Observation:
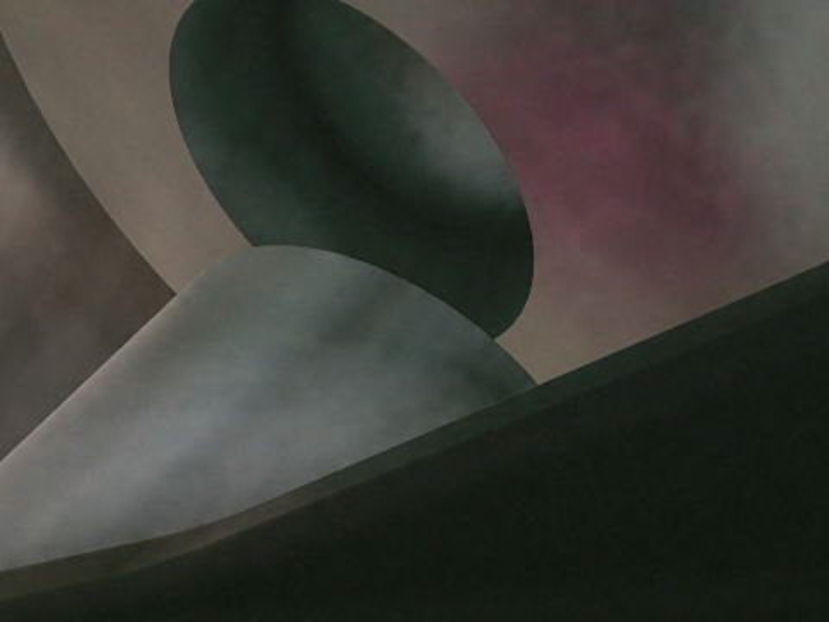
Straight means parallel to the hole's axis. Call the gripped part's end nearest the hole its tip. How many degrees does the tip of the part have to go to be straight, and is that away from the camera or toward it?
10°, toward the camera

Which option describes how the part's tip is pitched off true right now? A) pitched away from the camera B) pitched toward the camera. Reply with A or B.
A

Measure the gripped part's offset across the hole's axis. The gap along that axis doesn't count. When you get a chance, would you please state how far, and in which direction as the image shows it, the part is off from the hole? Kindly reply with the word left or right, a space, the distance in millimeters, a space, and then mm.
right 18.3 mm

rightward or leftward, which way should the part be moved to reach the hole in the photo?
leftward

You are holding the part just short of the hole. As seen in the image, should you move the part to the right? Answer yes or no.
No
